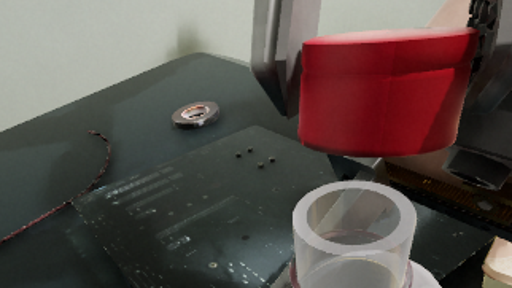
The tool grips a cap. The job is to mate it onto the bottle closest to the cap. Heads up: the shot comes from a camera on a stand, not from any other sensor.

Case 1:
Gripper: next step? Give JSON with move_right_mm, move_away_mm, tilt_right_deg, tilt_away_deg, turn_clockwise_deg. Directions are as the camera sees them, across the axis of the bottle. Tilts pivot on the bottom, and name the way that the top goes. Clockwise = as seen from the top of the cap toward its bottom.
{"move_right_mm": -2.6, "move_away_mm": -11.0, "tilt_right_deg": -3, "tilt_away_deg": -13, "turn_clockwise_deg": 0}
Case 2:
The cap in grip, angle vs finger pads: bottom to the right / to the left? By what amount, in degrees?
left, 1 degree
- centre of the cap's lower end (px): (371, 134)
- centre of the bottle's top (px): (351, 214)
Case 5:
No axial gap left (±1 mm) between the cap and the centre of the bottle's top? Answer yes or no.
no
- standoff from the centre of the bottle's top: 12.2 mm
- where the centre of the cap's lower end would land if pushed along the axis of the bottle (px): (366, 184)
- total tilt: 14 degrees
